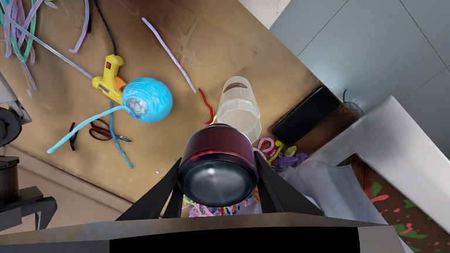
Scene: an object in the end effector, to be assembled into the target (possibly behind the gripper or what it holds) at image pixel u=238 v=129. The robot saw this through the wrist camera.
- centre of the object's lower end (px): (219, 139)
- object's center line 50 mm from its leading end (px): (218, 171)
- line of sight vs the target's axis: 29°
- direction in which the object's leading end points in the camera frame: [-0.01, -0.52, 0.86]
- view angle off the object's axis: 36°
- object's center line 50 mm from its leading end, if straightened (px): (214, 169)
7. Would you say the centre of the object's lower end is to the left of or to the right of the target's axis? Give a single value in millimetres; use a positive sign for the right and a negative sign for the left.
-23
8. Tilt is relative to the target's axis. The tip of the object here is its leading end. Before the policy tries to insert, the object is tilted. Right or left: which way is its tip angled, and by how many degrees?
Left, 4 degrees
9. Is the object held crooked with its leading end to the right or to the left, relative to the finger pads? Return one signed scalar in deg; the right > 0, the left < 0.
1
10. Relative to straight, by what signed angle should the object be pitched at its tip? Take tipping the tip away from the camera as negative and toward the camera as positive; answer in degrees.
-3°
